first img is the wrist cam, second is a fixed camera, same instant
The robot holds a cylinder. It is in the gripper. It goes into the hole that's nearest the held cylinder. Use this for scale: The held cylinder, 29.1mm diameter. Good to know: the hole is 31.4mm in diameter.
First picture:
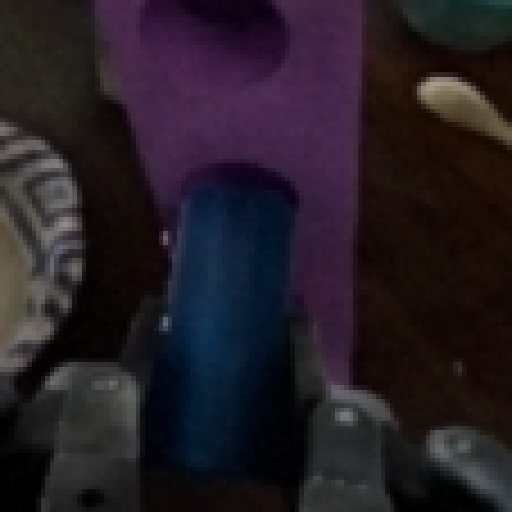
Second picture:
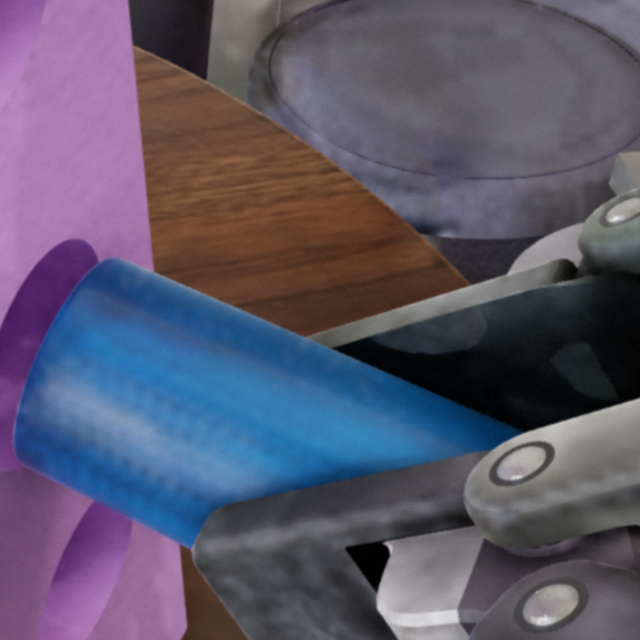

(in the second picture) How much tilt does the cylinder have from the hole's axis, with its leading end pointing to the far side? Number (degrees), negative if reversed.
-7
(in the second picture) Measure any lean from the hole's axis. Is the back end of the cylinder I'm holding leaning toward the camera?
No.
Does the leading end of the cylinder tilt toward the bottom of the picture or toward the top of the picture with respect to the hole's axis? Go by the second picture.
up
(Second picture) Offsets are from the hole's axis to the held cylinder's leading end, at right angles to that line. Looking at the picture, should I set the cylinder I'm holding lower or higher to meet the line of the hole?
lower
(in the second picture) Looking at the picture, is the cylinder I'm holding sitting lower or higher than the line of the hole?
higher
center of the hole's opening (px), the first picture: (239, 199)
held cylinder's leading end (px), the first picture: (240, 208)
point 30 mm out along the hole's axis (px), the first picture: (225, 308)
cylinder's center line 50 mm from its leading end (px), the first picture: (214, 425)
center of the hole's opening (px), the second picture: (45, 356)
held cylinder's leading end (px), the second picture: (67, 359)
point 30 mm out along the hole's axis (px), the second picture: (265, 434)
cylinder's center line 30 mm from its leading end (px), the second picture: (286, 461)
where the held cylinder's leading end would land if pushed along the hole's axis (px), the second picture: (46, 351)
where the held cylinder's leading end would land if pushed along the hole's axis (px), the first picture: (241, 198)
